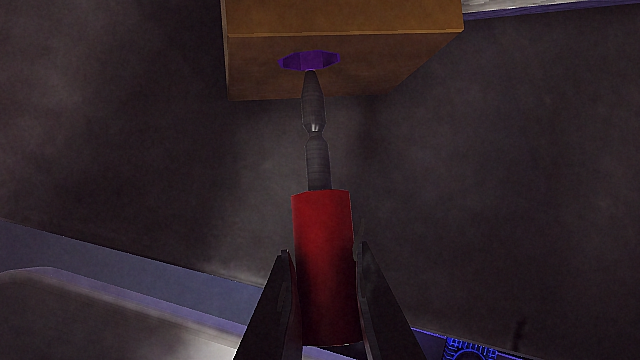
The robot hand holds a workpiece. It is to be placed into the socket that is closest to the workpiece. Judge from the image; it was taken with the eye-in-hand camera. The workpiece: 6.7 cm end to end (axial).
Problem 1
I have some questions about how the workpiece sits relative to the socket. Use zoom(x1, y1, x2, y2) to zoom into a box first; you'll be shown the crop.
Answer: zoom(120, 0, 440, 320)
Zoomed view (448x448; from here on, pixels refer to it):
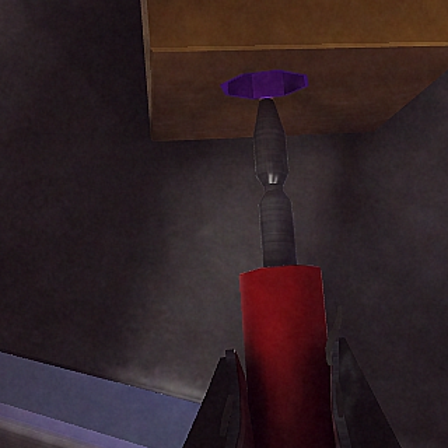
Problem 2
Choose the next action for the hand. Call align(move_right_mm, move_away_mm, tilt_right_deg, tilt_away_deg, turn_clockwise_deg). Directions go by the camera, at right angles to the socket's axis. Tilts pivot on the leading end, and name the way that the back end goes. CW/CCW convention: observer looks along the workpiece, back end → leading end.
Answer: align(0.0, 7.9, 0, 7, 0)
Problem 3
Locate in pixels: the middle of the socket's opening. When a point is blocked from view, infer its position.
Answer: (265, 85)
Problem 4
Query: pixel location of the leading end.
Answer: (266, 100)
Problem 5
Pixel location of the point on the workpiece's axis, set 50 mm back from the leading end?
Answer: (289, 375)
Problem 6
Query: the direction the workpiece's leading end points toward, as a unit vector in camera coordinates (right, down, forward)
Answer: [-0.08, -0.98, 0.20]
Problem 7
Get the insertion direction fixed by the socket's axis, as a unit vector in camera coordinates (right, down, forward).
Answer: [-0.09, -0.99, 0.07]
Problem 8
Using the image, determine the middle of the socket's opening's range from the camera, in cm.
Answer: 14.4 cm
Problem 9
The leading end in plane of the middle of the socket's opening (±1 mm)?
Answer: No
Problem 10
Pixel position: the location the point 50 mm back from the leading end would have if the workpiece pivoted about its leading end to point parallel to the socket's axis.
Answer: (290, 374)
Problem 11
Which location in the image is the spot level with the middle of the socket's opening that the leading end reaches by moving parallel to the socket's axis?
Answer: (263, 72)
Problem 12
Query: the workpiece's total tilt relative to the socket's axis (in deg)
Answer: 7 degrees
